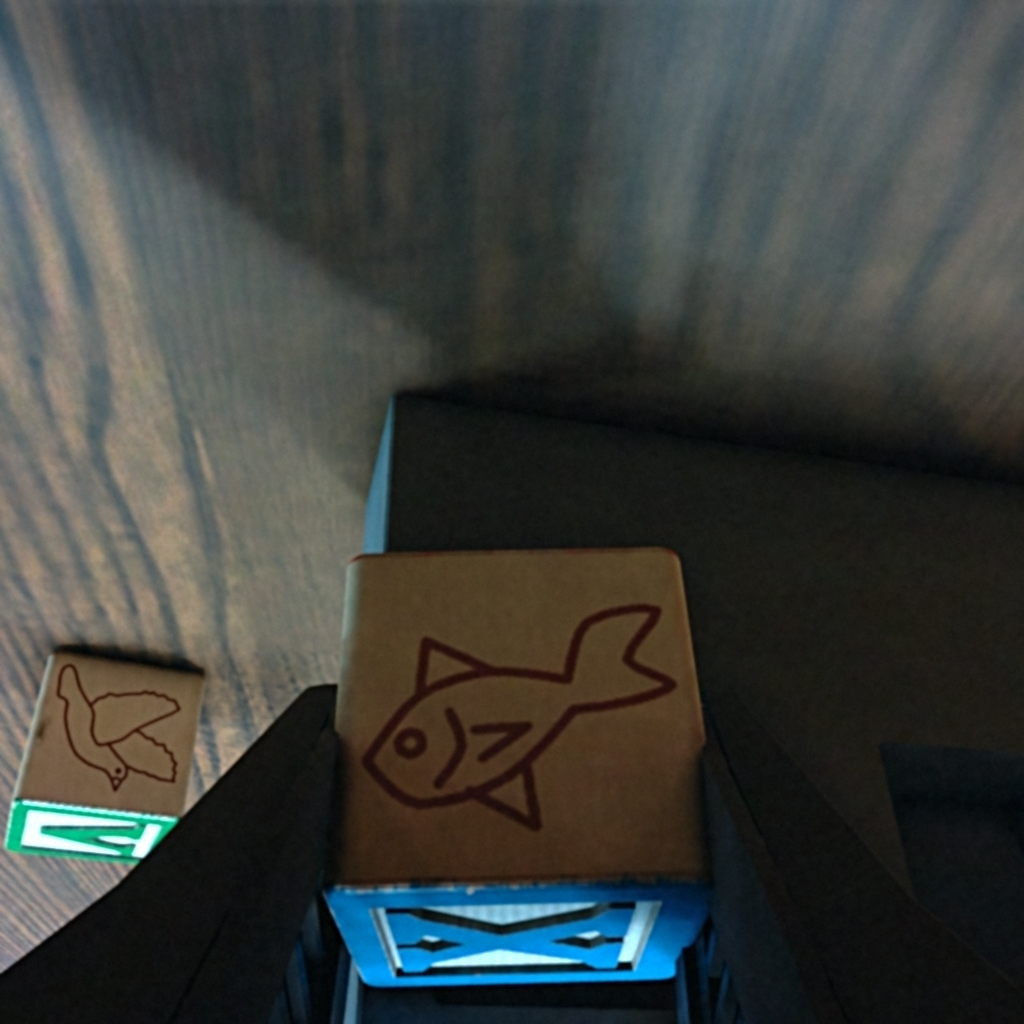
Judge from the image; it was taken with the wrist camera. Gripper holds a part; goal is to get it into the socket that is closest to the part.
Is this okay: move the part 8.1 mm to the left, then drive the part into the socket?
Not yet. That move goes the wrong way. Swing the part's rear end 14° to the right, pivoting on its leading end. Move the part 8.1 mm to the right. Then slide it straight in.
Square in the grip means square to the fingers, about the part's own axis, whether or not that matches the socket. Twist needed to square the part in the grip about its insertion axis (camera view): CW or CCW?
CW
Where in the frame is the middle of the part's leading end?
[516, 829]
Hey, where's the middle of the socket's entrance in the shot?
[578, 849]
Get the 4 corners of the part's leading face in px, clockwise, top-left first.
[379, 700], [644, 694], [677, 980], [363, 989]
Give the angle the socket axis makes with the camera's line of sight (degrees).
25
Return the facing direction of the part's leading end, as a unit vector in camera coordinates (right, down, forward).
[0.00, 0.60, 0.80]
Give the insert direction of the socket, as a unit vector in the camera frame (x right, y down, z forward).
[-0.24, 0.57, 0.79]
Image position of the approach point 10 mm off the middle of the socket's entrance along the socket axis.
[607, 818]
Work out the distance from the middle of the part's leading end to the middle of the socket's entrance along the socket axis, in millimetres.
4.4
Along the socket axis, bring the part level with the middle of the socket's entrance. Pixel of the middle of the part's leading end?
[506, 843]
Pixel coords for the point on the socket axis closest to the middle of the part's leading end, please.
[591, 836]
